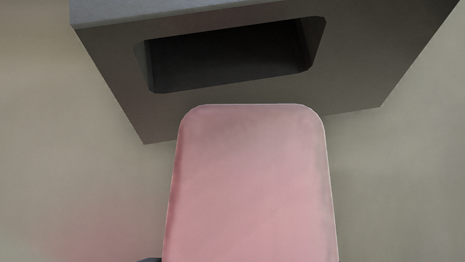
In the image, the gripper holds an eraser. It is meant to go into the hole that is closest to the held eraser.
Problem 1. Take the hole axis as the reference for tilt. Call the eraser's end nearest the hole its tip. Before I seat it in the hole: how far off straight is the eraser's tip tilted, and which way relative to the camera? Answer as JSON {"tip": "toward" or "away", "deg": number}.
{"tip": "toward", "deg": 10}

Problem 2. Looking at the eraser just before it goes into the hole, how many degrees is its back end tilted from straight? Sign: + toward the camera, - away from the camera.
-10°

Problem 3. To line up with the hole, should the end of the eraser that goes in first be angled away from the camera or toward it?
away

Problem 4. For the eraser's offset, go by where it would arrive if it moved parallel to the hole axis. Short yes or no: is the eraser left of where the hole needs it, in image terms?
No

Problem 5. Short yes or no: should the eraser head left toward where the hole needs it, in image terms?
Yes

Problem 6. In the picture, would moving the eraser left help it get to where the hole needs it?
Yes

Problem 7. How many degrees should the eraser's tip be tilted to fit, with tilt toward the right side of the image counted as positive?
-11°

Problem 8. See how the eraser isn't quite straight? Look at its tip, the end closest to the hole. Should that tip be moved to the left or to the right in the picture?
Left

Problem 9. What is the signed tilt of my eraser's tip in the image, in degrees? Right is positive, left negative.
11°

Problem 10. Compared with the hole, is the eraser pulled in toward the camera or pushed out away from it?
Pushed out

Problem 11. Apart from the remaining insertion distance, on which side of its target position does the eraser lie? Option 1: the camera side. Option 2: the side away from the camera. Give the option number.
2
